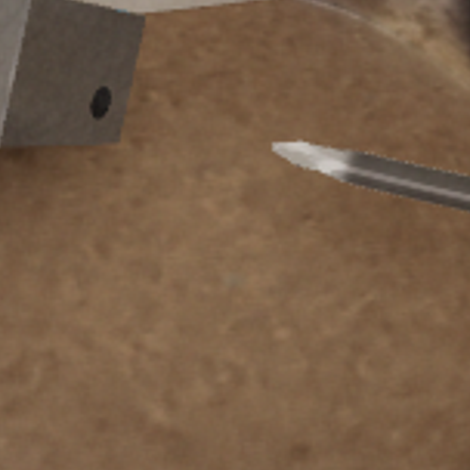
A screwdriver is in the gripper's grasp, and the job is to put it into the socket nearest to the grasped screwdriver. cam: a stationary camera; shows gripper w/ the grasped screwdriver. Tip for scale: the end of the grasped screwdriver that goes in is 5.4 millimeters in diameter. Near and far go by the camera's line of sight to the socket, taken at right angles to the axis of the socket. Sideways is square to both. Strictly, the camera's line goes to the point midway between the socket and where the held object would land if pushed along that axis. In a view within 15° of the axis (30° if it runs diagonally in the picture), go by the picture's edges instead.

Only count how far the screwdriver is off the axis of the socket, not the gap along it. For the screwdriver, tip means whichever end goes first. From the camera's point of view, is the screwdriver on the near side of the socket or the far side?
The near side.
